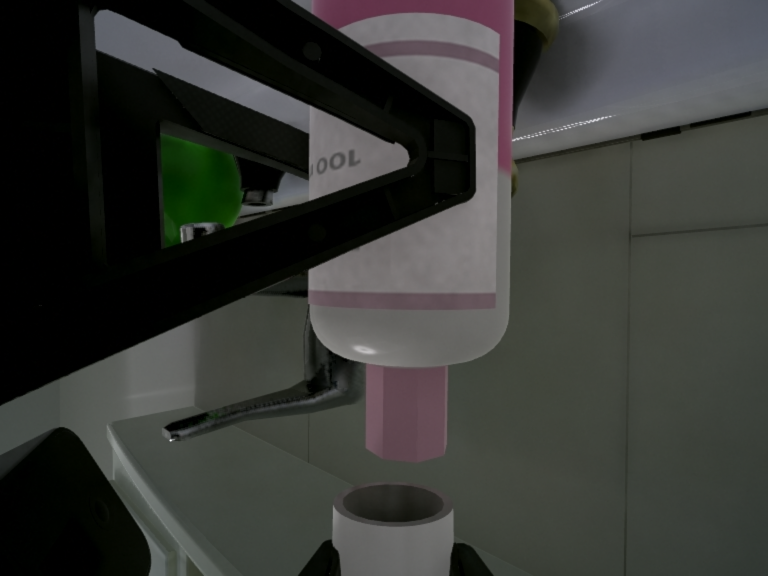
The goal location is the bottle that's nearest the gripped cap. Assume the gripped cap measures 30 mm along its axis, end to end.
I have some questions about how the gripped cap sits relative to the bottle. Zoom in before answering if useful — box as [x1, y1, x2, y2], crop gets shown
[290, 366, 500, 576]
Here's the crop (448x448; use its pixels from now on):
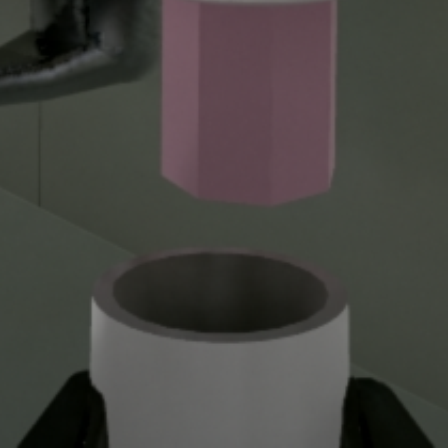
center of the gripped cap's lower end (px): (219, 288)
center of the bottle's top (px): (249, 170)
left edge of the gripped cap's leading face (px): (93, 285)
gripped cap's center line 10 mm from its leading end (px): (219, 402)
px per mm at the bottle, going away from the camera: 3.5
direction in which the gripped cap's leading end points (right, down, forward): [0.01, -0.99, 0.11]
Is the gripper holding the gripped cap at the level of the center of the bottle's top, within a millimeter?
no
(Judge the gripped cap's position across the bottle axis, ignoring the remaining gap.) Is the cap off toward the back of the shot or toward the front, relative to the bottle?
Toward the front
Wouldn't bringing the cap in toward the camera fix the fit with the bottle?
No
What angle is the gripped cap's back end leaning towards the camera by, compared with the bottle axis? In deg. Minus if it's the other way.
+7
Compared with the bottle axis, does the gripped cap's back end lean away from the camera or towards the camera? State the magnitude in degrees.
towards, 7 deg
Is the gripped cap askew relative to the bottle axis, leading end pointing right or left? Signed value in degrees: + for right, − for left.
0
